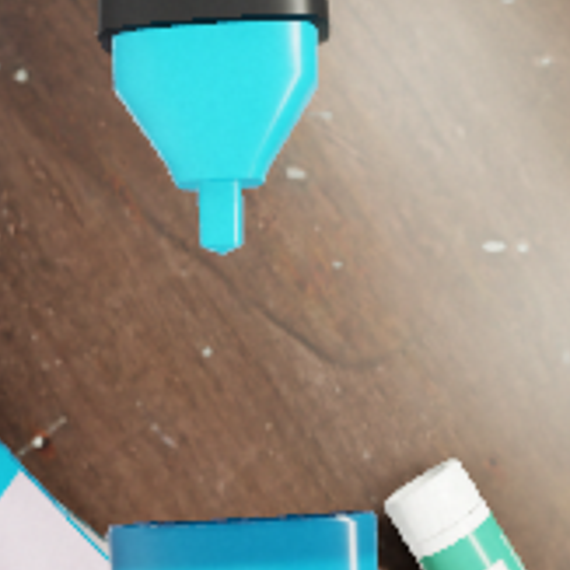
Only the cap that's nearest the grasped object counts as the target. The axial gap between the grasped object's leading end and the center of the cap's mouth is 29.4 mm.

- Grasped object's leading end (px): [221, 254]
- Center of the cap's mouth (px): [242, 520]
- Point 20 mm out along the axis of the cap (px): [231, 328]
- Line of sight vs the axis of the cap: 88°
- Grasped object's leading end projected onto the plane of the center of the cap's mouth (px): [236, 518]
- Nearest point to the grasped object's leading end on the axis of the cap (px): [226, 241]
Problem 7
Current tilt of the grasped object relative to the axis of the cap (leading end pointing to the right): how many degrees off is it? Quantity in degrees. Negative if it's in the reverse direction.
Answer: -1
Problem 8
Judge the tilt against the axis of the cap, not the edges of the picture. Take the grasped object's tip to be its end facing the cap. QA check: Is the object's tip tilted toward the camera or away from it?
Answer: The tip is tilted 7° away from the camera.
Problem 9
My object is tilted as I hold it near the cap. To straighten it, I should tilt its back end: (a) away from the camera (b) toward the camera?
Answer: a
